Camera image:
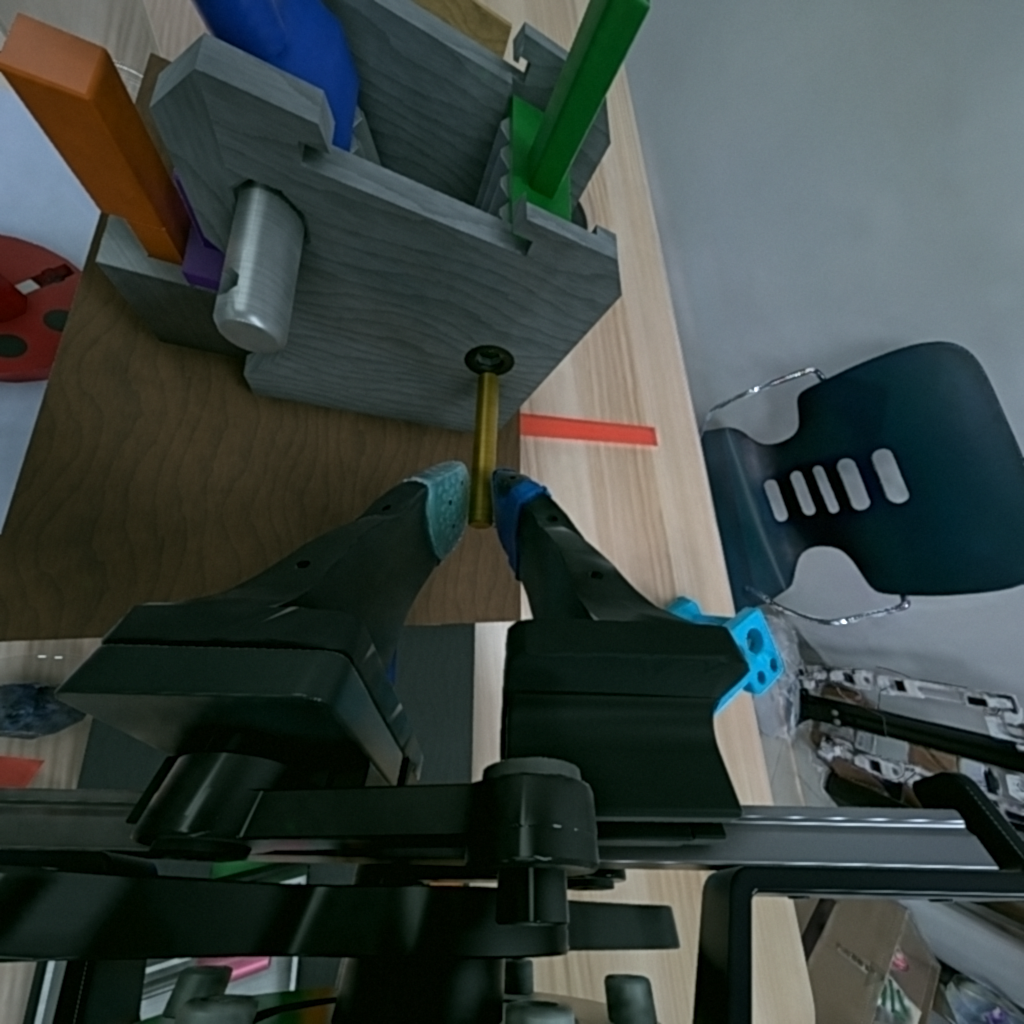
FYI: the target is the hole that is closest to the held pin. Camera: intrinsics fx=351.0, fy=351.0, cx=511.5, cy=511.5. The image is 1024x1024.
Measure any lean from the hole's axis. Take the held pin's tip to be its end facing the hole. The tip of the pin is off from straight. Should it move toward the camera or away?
toward

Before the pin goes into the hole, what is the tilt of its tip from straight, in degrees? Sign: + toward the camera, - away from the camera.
-10°

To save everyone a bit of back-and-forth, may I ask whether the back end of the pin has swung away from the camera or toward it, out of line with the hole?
Toward

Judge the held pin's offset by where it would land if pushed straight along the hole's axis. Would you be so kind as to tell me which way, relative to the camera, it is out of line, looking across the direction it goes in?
Away from the camera
